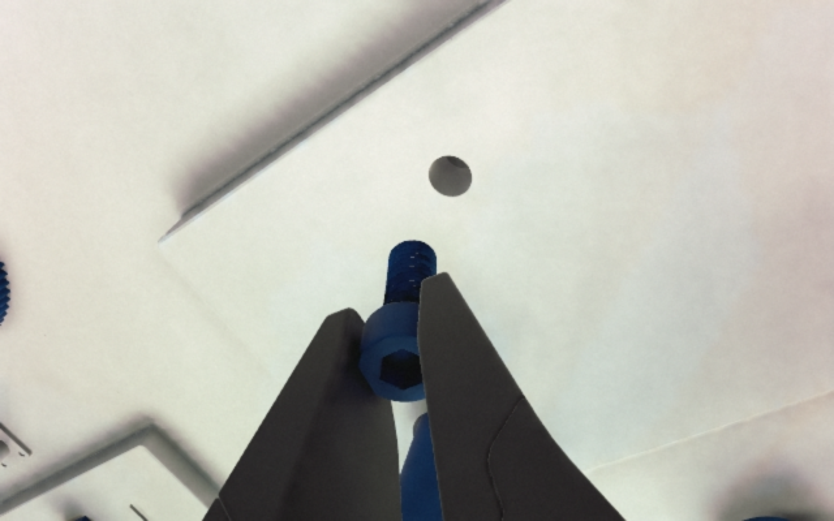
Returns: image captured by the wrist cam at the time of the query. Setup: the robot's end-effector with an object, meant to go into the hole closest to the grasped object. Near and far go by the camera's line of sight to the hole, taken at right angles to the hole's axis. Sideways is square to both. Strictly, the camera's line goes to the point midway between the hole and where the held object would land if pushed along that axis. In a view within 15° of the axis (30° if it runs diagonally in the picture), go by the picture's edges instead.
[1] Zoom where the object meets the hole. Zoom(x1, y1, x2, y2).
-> zoom(230, 150, 540, 460)
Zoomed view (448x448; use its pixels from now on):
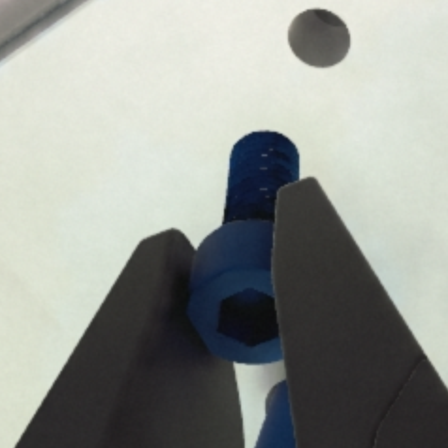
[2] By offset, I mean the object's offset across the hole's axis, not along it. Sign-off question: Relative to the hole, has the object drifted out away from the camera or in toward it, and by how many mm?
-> In toward the camera, 1.8 mm
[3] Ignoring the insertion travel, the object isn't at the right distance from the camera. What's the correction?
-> Move it farther from the camera.
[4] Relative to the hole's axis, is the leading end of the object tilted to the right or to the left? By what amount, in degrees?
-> Left, 11 deg
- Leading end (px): (264, 156)
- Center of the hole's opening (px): (318, 38)
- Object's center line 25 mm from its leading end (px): (251, 297)
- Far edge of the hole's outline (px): (306, 63)
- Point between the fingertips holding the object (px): (242, 243)
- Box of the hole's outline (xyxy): [288, 9, 349, 67]
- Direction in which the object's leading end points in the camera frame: [0.05, -0.55, 0.83]
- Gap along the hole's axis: 35.3 mm
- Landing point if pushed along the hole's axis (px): (327, 30)
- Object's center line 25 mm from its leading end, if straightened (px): (200, 286)
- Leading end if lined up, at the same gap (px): (254, 166)
